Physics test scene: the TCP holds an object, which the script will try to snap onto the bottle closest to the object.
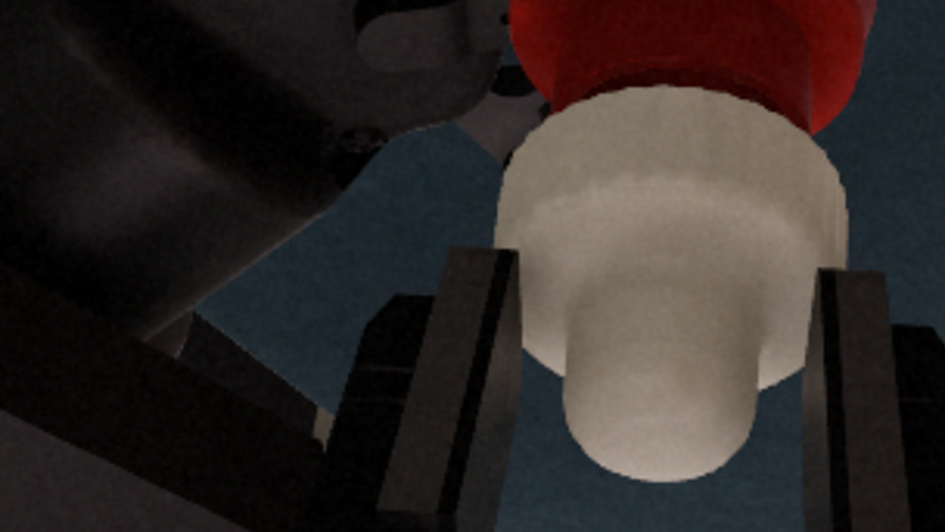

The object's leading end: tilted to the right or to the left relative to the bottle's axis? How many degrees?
0°
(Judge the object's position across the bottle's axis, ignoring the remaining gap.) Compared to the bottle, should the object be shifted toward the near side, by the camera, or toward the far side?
Toward the near side, 2.1 mm.
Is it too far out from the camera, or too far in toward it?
Too far out from the camera, 2.1 mm.
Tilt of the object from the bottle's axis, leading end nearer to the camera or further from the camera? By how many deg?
9° further
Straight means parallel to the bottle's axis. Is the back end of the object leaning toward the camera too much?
Yes
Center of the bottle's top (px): x=678, y=142
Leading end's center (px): x=673, y=210
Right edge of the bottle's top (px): x=811, y=151
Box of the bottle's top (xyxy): [547, 58, 811, 215]
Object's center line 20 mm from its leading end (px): x=663, y=353
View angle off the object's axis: 47°
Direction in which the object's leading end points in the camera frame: [0.04, -0.71, 0.70]
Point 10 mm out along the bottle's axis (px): x=673, y=215
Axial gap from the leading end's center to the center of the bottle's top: 8.0 mm
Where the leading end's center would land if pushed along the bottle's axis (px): x=677, y=152
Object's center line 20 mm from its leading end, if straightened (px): x=661, y=370
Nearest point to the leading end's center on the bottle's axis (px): x=674, y=200
